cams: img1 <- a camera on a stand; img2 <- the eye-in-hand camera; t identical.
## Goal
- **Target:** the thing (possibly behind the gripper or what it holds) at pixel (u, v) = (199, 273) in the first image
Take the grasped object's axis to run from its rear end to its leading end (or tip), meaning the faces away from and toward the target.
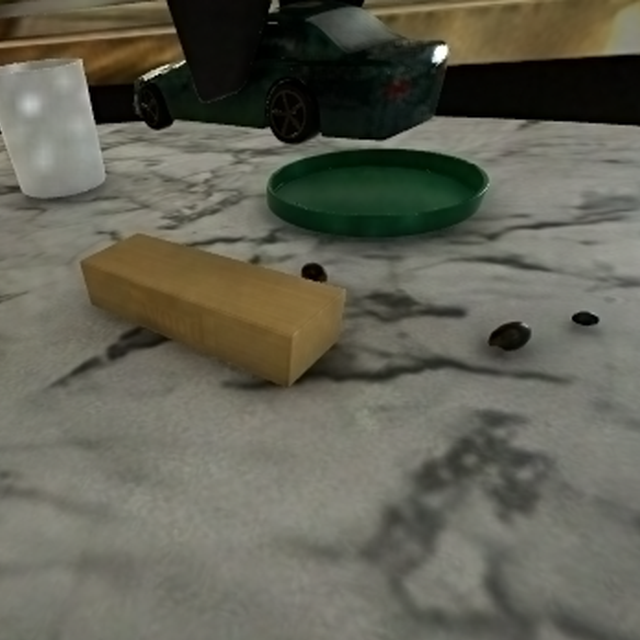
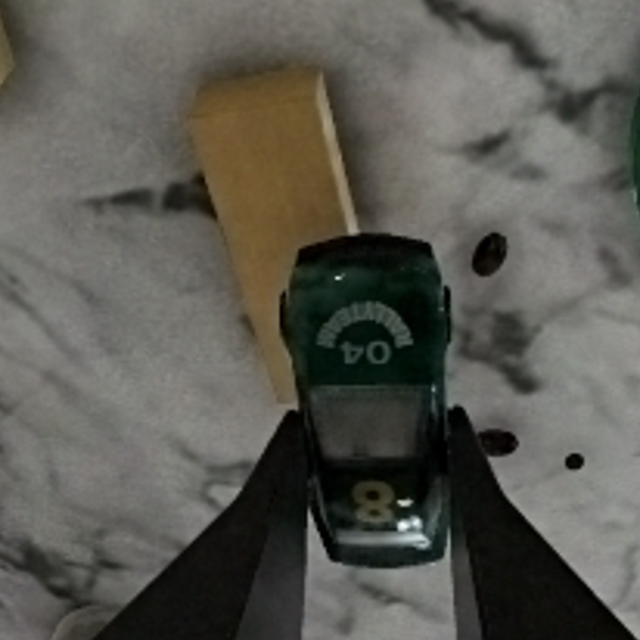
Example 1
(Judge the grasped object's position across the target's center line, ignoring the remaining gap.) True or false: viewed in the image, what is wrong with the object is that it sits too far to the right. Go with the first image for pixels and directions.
True
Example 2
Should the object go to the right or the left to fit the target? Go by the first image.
It should go to the left.
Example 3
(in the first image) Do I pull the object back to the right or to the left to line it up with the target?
left
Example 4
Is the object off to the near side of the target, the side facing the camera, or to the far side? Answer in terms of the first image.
far
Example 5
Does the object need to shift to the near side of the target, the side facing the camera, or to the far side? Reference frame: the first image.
near
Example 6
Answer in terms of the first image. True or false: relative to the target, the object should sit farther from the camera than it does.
False
